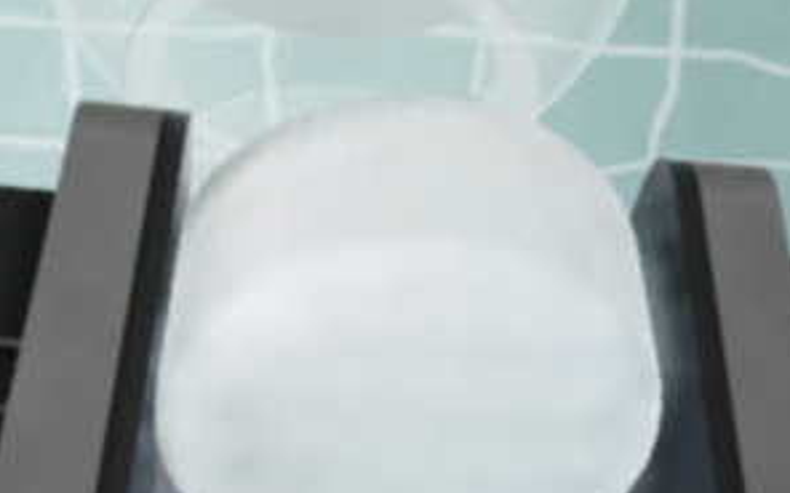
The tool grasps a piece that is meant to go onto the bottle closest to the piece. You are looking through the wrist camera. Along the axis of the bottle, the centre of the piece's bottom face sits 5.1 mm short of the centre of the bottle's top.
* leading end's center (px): [405, 278]
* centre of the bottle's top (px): [326, 232]
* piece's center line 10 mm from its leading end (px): [408, 391]
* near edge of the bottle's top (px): [325, 84]
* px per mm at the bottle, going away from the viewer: 10.4
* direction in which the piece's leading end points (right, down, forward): [-0.05, -0.59, 0.81]
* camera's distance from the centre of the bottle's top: 10.8 cm
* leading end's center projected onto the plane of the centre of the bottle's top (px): [405, 224]
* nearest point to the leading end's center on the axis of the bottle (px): [323, 287]
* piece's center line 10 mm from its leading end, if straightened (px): [406, 399]
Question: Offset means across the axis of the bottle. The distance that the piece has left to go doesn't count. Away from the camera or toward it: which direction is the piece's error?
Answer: Toward the camera.
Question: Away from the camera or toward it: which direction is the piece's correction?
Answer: Away from the camera.
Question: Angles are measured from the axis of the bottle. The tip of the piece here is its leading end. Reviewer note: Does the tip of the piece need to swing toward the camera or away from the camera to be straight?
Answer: The tip needs to swing 4° toward the camera.
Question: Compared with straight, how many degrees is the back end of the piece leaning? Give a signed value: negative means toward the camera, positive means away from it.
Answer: -4°
